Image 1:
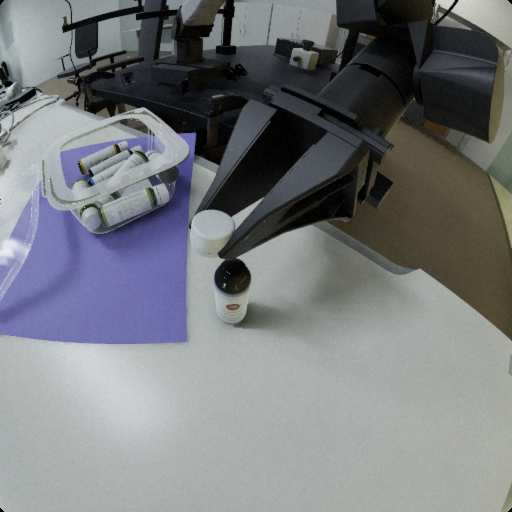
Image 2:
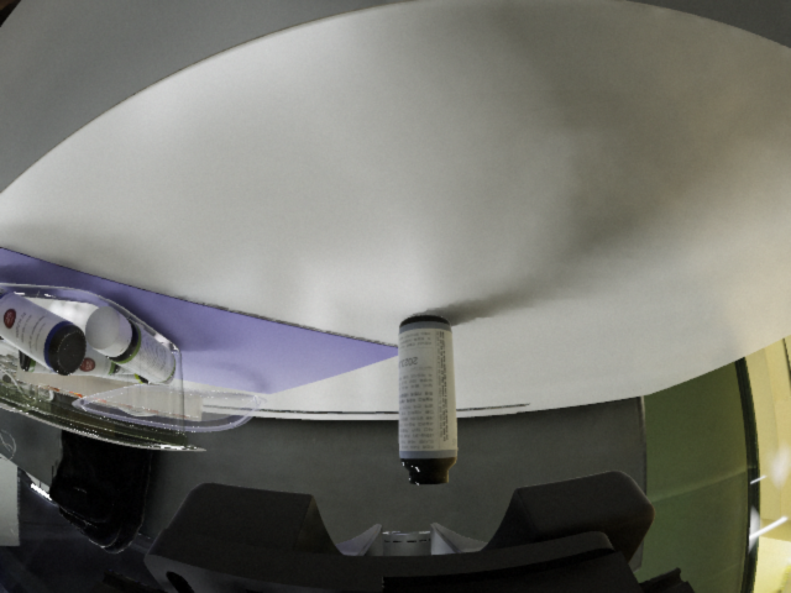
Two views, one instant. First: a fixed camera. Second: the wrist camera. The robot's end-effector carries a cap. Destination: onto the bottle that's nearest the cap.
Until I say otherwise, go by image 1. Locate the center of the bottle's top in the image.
(233, 269)

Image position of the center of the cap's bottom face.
(210, 242)

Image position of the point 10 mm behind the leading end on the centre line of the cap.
(213, 228)

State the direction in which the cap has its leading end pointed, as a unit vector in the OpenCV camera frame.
[-0.23, 0.65, 0.72]

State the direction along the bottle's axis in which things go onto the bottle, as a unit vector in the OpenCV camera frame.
[-0.10, 0.56, 0.82]

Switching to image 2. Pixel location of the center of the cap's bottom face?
(406, 532)

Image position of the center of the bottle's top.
(428, 482)

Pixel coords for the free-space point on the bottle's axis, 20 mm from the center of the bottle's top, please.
(429, 528)

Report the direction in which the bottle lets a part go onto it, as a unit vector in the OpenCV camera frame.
[0.00, -0.92, 0.39]

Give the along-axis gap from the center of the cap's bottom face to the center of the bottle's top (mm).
24 mm

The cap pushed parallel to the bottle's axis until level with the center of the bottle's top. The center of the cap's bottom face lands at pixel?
(406, 481)

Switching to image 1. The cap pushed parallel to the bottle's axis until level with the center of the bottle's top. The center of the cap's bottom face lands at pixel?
(212, 267)

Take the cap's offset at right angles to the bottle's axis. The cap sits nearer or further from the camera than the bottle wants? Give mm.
Further, 2 mm.

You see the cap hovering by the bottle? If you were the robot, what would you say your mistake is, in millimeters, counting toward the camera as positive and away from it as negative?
-2 mm

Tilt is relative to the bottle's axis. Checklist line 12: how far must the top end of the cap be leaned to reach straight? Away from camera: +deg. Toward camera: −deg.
-7°

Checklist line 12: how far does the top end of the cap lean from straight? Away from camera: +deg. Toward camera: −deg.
7°

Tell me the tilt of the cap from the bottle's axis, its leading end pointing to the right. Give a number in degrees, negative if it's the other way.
-8

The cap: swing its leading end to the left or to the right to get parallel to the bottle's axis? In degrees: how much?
Right, 8°
